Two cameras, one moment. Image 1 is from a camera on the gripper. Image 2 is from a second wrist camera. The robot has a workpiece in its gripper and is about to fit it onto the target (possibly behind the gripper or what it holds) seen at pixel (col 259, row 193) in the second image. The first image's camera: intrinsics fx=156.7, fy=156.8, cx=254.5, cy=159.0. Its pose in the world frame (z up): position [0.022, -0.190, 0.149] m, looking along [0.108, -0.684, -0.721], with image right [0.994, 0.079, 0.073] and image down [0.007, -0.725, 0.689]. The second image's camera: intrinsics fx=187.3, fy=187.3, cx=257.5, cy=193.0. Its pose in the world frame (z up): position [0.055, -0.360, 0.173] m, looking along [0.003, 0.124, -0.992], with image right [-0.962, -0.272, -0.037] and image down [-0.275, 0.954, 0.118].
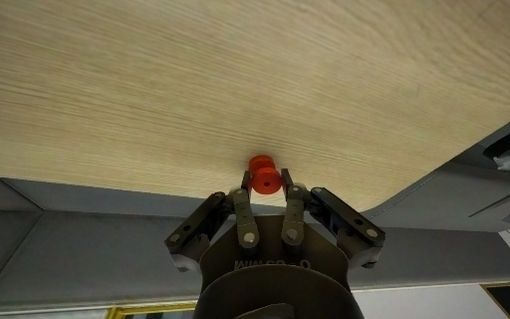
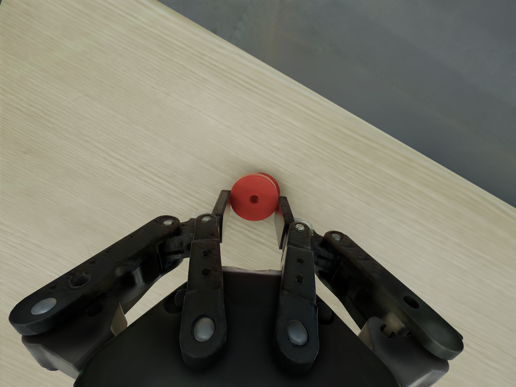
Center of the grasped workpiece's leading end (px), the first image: (266, 178)
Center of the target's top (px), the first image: (262, 169)
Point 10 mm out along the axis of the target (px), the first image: (263, 175)
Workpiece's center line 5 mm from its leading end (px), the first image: (266, 181)
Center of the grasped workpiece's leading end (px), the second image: (254, 195)
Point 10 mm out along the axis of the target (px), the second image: (259, 194)
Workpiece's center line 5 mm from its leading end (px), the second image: (254, 197)
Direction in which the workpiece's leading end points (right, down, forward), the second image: [0.00, -0.31, 0.95]
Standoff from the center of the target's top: 15.8 mm
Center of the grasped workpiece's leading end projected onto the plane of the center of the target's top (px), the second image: (255, 192)
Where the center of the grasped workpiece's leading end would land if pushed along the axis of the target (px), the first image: (264, 169)
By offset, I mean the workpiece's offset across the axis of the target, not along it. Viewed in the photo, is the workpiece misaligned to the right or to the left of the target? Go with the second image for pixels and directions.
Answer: Left
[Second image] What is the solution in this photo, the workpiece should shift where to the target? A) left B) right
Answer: B
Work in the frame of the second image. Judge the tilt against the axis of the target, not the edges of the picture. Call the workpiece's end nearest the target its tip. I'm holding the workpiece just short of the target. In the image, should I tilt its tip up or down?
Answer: Down
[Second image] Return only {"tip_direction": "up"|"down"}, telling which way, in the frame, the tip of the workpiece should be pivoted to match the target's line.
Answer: {"tip_direction": "down"}
